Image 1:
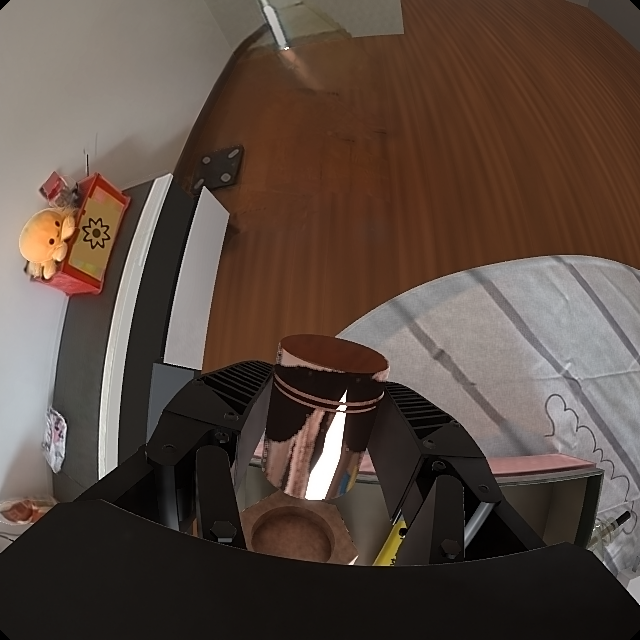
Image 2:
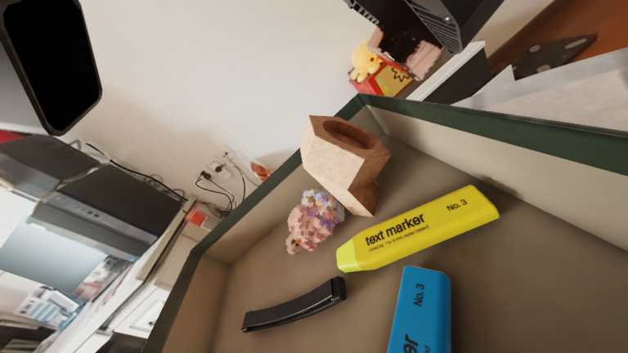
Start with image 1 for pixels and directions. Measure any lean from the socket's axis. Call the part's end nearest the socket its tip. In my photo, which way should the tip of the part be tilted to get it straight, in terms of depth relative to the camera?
Away from the camera

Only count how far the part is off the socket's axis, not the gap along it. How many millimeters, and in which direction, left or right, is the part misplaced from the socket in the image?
0.8 mm, right

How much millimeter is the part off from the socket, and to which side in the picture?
0.8 mm to the right

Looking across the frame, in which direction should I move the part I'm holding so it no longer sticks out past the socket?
To the left.

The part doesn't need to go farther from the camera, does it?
No, it doesn't.

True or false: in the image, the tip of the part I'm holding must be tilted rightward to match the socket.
True
